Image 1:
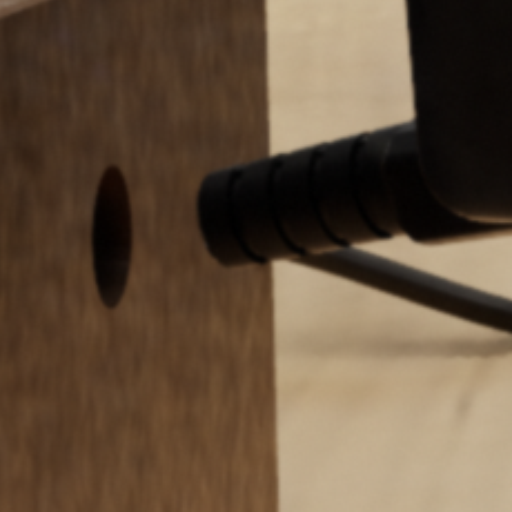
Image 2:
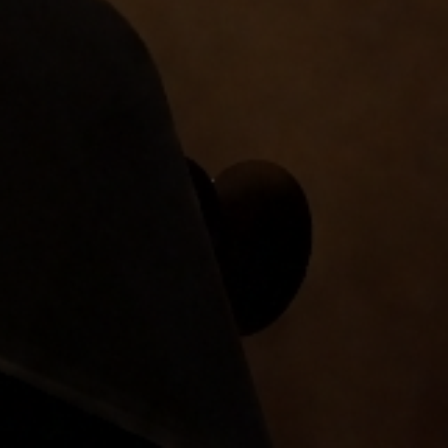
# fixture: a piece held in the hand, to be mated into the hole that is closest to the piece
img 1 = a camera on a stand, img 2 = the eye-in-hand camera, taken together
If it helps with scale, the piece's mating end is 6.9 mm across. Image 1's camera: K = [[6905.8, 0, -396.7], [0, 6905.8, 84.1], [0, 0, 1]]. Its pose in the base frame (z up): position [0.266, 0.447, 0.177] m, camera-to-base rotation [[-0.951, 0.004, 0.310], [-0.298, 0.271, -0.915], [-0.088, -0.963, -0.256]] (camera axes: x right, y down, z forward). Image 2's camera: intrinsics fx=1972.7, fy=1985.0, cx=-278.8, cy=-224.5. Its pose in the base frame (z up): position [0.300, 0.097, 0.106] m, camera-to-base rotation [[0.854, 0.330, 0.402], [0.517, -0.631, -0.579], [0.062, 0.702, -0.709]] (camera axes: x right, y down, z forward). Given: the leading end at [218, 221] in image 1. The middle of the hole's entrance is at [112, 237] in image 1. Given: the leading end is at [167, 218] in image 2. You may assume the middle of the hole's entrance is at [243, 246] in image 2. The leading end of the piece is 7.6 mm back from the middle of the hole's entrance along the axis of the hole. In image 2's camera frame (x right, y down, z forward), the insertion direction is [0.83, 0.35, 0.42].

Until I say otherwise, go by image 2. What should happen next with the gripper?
Tilt the piece's rear end 4.7° up in the image and 18.0° farther from the camera, pivoting on its leading end. Move the piece 3 mm farther from the camera. Then guide it straight in.
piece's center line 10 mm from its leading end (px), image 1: [356, 189]
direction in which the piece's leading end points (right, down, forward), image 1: [-0.81, 0.21, 0.55]
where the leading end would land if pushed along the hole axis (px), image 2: [279, 257]
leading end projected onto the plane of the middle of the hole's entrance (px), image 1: [102, 220]
